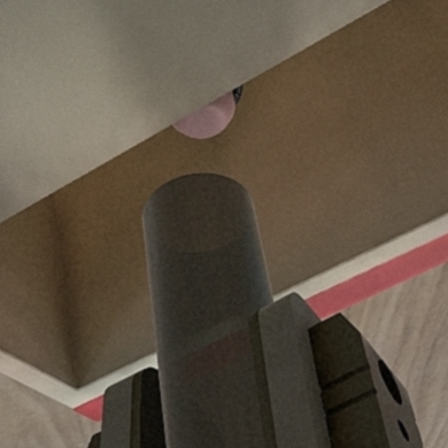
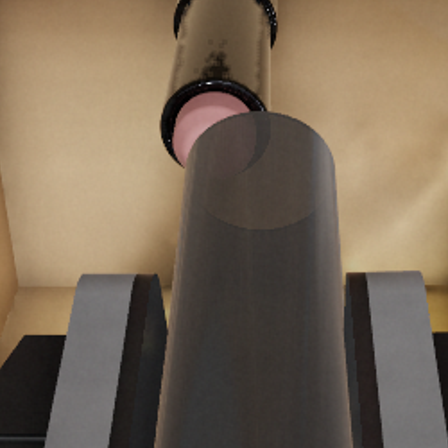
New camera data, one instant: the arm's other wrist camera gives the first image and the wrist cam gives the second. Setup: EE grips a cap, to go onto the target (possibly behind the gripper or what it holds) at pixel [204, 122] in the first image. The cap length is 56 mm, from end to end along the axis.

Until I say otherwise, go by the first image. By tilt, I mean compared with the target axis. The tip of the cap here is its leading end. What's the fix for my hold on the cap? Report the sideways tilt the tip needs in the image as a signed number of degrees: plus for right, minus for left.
-2°
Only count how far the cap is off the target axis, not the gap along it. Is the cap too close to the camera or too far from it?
Too far
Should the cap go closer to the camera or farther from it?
Closer
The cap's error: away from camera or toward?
Away from the camera.
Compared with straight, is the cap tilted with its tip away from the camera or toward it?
It's tilted with its tip away from the camera.
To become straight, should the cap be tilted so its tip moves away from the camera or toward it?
It should be tilted so its tip moves toward the camera.
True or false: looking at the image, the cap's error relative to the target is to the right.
False
